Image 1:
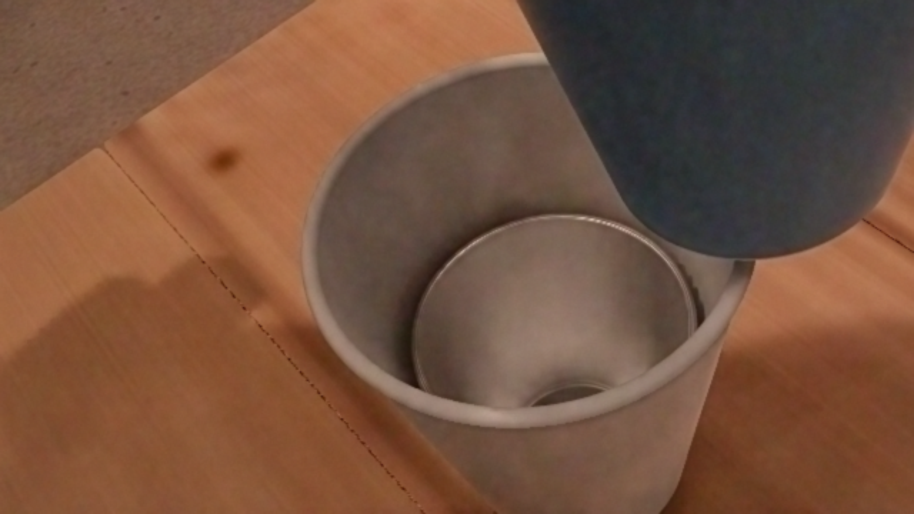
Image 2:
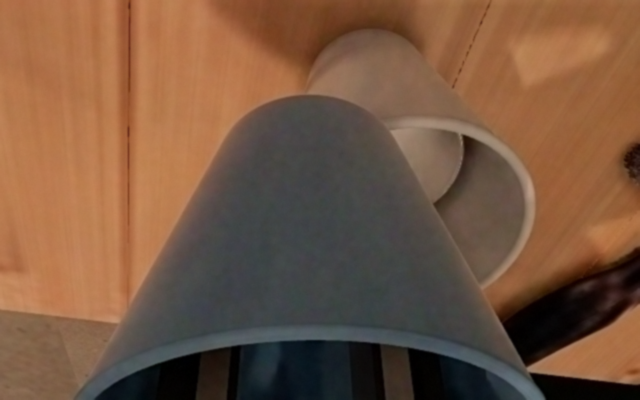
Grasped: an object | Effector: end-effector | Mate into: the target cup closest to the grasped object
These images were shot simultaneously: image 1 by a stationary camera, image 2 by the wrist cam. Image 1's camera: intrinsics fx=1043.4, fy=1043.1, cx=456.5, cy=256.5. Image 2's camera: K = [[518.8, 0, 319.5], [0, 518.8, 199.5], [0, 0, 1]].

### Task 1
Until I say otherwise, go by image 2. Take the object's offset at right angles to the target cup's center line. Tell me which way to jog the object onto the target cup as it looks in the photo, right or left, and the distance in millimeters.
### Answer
Right, 24.5 millimeters
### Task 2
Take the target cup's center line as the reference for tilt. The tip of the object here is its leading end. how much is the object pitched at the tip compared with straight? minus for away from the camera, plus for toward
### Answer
+3°
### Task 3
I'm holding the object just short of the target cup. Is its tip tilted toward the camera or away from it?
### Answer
Toward the camera.
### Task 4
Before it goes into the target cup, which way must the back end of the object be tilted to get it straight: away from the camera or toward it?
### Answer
The back end must be tilted 3° toward the camera.
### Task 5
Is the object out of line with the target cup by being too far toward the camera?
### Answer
Yes
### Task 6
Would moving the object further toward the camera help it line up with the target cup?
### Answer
No
